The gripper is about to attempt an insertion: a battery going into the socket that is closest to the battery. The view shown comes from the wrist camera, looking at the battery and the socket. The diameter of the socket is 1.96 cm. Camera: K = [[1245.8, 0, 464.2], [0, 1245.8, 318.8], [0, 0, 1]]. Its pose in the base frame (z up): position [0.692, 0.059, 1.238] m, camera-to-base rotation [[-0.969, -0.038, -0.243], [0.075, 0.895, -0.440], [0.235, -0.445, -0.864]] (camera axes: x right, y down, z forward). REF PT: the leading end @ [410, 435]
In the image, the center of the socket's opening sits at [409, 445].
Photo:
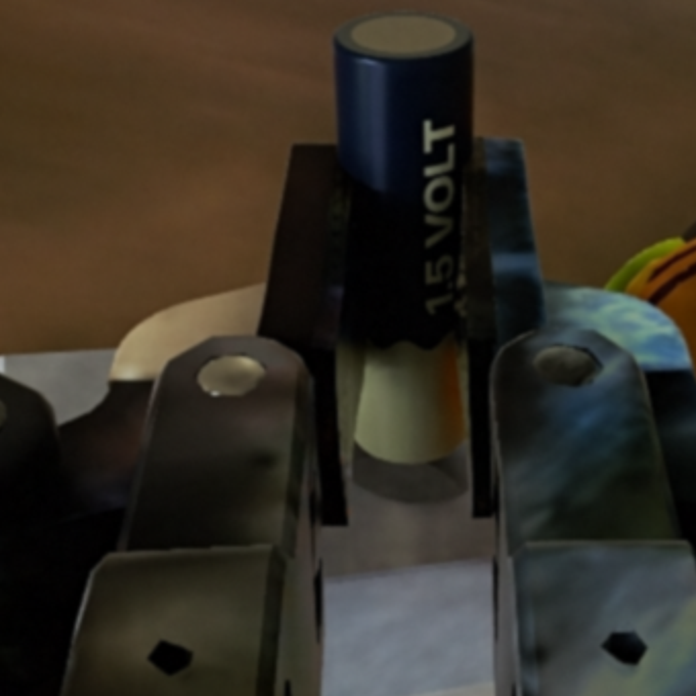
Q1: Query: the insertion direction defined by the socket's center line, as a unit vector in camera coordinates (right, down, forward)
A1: [-0.18, 0.79, 0.59]

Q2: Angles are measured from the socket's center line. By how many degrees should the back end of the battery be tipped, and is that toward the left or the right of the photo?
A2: 10°, toward the right.

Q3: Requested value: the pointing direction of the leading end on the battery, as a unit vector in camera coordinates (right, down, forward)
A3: [-0.01, 0.84, 0.55]

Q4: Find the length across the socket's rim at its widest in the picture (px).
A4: 161 px

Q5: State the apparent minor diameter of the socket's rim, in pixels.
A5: 109 px

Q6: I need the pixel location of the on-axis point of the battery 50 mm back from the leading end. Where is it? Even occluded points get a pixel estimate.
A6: [403, 37]

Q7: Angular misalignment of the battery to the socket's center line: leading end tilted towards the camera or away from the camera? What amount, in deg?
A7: towards, 3°

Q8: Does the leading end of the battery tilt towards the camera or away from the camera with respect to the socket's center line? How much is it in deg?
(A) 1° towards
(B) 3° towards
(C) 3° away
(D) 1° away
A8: B

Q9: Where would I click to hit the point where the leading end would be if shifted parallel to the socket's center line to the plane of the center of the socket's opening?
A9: [408, 449]

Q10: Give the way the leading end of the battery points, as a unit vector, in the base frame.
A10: [-0.16, 0.51, -0.85]

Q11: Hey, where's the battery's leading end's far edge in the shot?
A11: [418, 401]

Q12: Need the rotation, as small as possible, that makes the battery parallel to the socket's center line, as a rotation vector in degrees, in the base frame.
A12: [-5, -8, -4]

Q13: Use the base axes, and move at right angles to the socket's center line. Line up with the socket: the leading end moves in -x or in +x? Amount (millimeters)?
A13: -x, 0.2 mm
